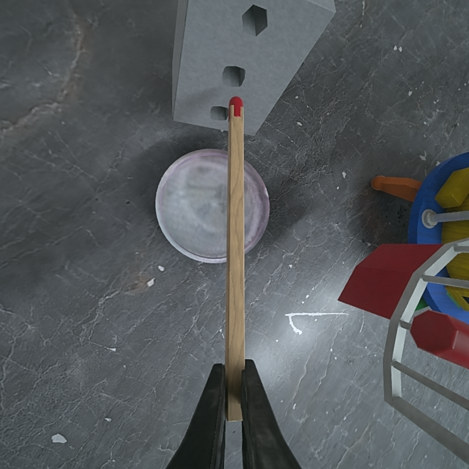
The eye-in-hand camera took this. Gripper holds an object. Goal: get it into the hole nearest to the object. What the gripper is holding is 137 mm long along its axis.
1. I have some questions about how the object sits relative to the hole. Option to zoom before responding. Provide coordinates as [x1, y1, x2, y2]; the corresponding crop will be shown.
[150, 40, 290, 180]
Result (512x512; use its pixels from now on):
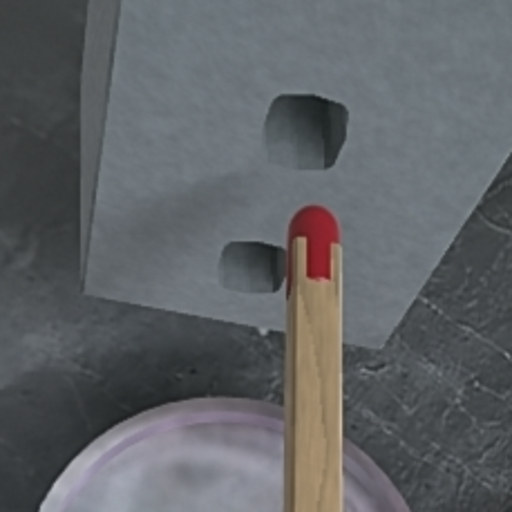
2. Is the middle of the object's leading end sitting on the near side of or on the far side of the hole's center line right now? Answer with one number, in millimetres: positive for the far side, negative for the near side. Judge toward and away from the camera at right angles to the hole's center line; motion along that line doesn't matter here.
-4.2
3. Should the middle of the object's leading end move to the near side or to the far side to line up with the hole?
Far side
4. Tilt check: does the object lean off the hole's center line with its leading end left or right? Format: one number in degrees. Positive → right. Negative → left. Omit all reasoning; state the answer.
4
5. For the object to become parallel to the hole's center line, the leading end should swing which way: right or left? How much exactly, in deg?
4° left
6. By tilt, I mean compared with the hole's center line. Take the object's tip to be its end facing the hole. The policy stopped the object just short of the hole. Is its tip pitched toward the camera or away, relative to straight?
Its tip is pitched away from the camera.
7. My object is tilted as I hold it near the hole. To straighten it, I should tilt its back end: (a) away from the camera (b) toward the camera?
a
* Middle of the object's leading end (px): [313, 213]
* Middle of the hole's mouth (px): [304, 134]
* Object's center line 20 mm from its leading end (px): [312, 337]
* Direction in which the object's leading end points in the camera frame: [0.01, -0.97, 0.26]
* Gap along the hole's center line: 18.1 mm
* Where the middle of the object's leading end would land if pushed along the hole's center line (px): [306, 107]
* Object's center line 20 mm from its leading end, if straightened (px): [322, 340]
